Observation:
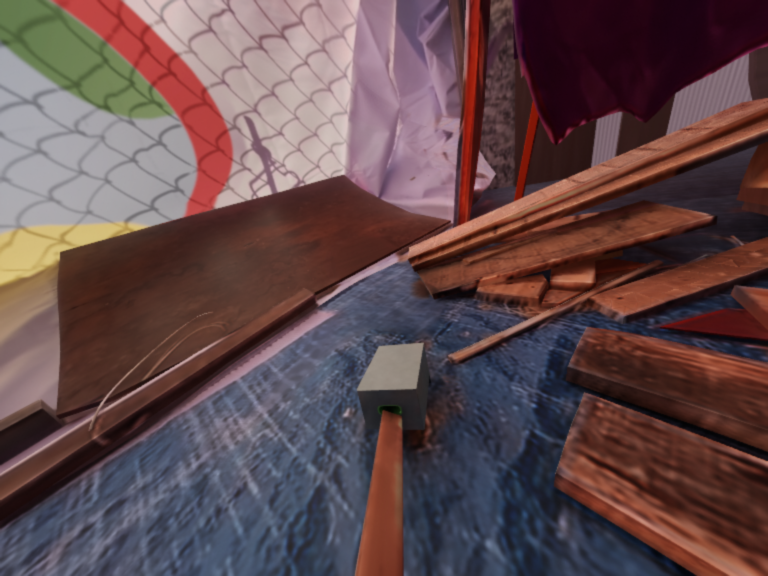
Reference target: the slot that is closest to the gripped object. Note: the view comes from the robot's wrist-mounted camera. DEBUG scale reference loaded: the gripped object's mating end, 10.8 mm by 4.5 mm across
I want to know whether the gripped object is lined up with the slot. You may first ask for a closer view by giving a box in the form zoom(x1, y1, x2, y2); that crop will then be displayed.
zoom(340, 390, 460, 510)
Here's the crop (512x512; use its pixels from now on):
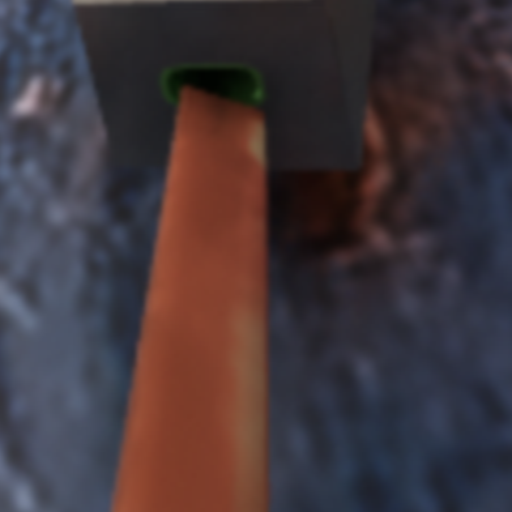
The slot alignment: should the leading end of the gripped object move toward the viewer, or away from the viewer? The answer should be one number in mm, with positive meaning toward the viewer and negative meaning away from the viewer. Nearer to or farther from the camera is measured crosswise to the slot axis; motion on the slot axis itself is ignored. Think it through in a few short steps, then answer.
Leading end at x=223, y=100, slot at x=211, y=86
Gap along the axis ≈ 4.9 mm
Pushed straight in, it lands at x=230, y=72
Its miss has a component of 19.3 px toward the viewer
Scale that way ≈ 6.4 px/mm
Offset = 19.3 / 6.4 = 3.0 mm
So: -3.0
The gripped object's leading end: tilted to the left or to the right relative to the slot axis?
Left
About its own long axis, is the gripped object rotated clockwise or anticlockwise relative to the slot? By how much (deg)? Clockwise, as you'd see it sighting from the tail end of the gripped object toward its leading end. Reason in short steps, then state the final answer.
Across its leading end, its midline runs from x=182, y=87 to x=264, y=114
Matched to the slot, that would run from x=181, y=105 to x=265, y=95
So it's rolled about 25° clockwise
So: 25° clockwise
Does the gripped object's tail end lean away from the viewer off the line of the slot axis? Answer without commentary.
No
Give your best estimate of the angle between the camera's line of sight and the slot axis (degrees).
43
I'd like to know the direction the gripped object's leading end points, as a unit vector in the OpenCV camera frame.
[0.09, -0.03, 1.00]
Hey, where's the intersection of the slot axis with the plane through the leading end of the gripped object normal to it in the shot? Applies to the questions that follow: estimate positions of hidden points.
x=203, y=114
